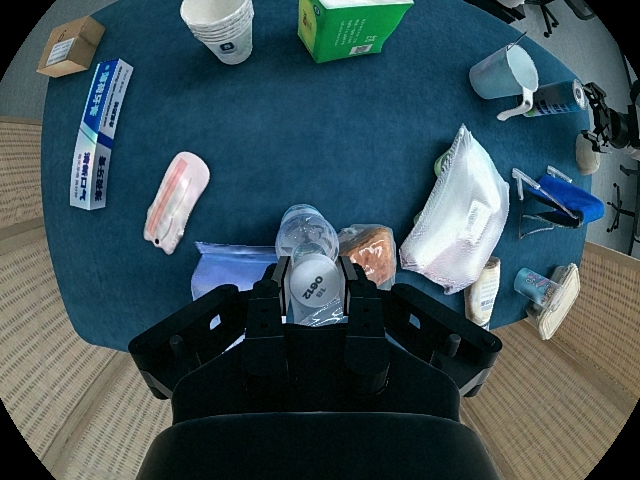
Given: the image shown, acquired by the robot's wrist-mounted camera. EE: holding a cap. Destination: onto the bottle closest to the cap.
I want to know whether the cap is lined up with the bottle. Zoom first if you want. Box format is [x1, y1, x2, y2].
[270, 240, 370, 340]
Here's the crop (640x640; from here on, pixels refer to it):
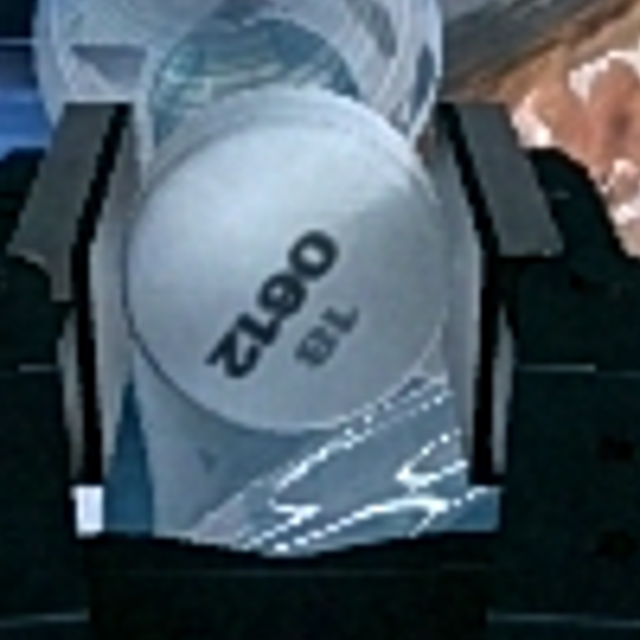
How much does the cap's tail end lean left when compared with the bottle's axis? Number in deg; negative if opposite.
3.7
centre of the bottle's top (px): (264, 155)
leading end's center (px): (285, 231)
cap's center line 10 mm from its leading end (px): (285, 263)
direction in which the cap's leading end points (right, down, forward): [-0.03, -0.16, 0.99]
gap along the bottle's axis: 23.1 mm
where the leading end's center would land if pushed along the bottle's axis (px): (265, 152)
